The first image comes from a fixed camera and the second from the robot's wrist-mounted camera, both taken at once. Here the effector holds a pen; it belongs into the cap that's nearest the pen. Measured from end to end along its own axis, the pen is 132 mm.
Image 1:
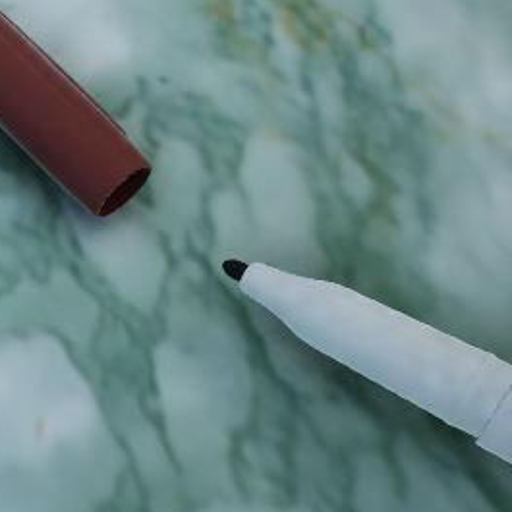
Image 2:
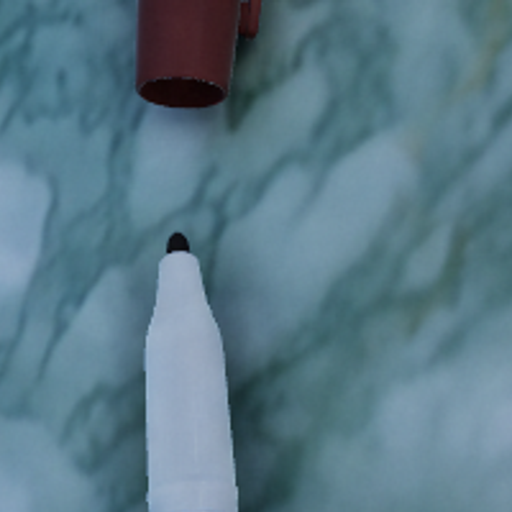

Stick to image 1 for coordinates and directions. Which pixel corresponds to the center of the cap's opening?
(124,192)
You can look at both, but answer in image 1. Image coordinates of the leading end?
(223,262)
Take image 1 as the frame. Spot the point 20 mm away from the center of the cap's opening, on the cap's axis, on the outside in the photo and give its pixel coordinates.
(231,297)
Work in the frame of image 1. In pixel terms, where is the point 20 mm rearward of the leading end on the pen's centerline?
(379,343)
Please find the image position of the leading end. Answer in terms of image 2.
(177,232)
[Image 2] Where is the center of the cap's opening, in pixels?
(181,93)
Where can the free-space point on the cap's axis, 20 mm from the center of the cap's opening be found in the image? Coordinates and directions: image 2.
(168,271)
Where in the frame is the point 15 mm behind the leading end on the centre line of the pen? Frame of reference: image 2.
(184,359)
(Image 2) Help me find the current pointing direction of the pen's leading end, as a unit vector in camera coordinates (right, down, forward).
[-0.03, -0.95, 0.32]
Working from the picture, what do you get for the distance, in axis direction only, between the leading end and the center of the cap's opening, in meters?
0.0162
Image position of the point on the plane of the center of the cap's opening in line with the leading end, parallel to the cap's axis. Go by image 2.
(188,84)
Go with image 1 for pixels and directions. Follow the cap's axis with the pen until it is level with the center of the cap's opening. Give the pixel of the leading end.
(134,177)
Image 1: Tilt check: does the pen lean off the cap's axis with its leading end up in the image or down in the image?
Down
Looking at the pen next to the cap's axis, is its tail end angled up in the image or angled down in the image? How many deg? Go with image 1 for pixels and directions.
17° up
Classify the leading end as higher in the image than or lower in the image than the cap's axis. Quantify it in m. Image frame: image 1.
0.0024 m higher
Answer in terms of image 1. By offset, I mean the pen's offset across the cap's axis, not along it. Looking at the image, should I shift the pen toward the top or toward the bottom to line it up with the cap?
Shift it toward the bottom of the image.
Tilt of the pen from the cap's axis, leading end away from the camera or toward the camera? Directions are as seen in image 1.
Away
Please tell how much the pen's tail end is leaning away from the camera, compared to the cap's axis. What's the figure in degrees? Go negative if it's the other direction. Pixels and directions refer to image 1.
-9
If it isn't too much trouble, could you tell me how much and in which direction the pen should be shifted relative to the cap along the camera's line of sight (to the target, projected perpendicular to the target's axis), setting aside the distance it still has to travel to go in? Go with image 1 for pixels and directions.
1.7 mm away from the camera
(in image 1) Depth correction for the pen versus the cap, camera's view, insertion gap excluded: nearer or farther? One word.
farther
